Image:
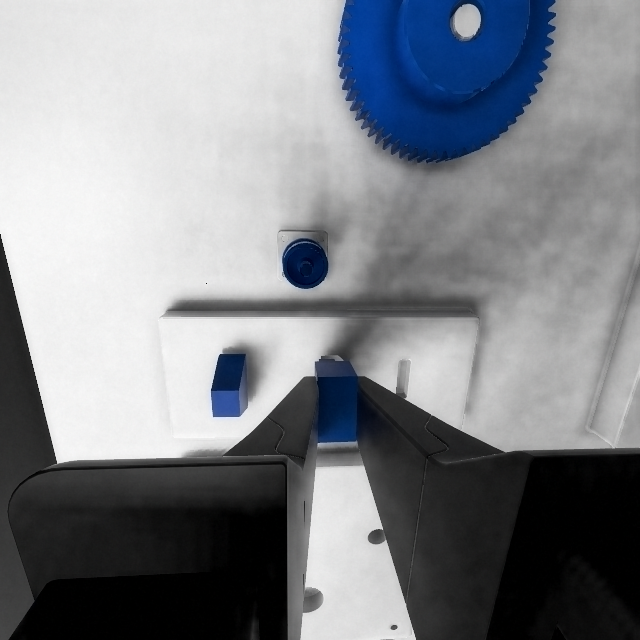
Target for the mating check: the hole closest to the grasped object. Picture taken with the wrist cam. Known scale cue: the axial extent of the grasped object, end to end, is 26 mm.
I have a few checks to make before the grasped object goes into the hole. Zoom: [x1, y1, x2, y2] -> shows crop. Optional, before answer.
[280, 310, 400, 430]
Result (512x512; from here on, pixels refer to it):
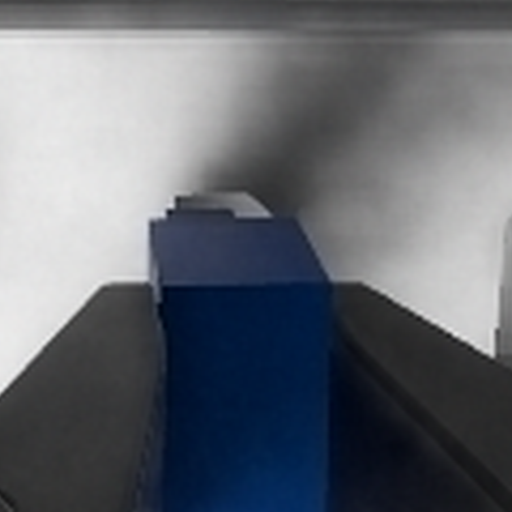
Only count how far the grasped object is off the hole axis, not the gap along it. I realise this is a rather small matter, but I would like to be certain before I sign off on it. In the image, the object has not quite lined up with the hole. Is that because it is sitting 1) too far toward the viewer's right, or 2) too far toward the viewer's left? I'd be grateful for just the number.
2
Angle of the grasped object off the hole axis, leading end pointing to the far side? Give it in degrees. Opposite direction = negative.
8
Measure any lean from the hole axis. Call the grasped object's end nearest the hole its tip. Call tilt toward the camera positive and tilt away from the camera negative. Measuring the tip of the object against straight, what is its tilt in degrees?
-8°
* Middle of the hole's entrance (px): (229, 291)
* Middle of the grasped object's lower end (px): (209, 298)
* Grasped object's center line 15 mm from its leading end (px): (227, 364)
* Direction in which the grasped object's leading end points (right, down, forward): [-0.07, -0.17, 0.98]
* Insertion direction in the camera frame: [-0.07, -0.29, 0.95]
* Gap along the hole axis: 1.3 mm
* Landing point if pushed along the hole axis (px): (208, 292)
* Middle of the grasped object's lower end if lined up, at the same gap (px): (231, 297)
